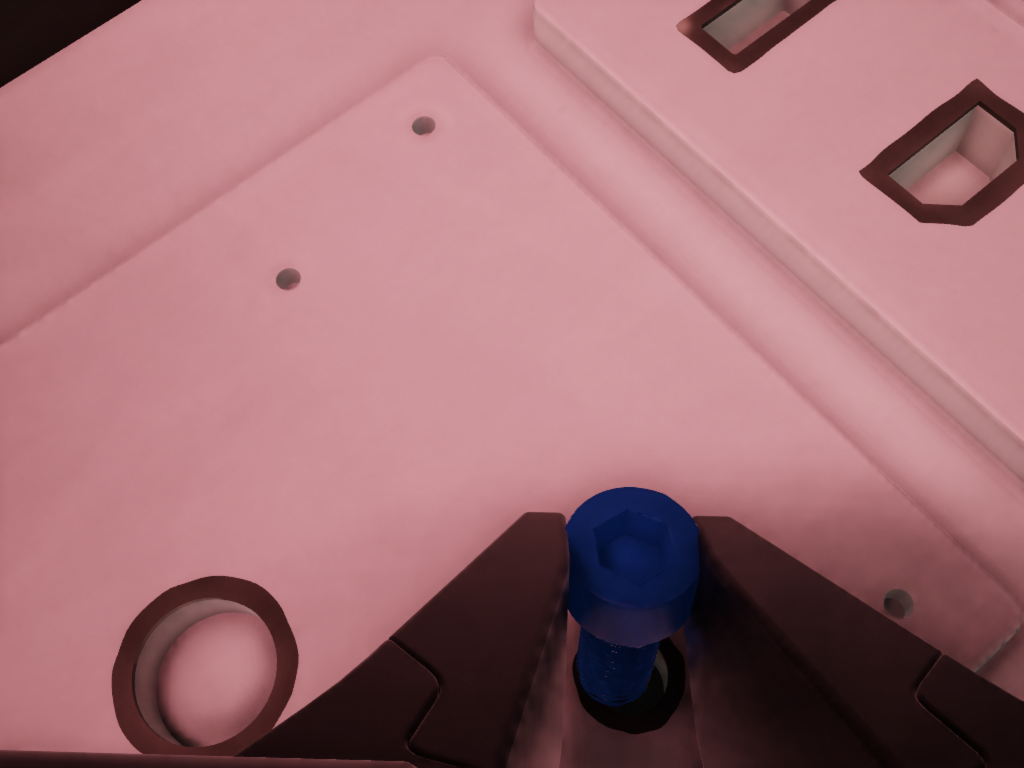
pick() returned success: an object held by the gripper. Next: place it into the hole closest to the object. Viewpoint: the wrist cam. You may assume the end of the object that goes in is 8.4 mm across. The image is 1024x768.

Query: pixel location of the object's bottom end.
[612, 670]

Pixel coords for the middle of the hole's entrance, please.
[628, 674]

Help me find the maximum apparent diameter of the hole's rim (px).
80

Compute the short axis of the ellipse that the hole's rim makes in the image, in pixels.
77

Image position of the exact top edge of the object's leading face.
[610, 635]

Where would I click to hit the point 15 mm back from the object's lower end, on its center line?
[623, 610]

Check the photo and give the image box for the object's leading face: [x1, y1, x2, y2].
[575, 636, 650, 706]

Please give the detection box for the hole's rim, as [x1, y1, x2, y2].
[590, 635, 668, 714]

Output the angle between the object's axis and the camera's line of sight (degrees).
24

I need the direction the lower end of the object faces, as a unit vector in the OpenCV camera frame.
[0.00, 0.61, 0.79]

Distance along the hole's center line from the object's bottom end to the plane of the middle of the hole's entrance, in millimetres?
Can't tell exactly when looking along the axis: about 0 to 11 mm. A side view would settle it.

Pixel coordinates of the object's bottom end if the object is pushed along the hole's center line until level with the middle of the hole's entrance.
[612, 674]

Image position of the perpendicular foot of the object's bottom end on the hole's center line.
[629, 670]

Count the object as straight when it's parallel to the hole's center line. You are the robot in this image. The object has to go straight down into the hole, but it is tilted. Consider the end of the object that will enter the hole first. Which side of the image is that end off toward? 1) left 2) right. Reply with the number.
1

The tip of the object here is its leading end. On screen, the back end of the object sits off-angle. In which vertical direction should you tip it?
Down

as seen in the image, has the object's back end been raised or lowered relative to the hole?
it's been raised.
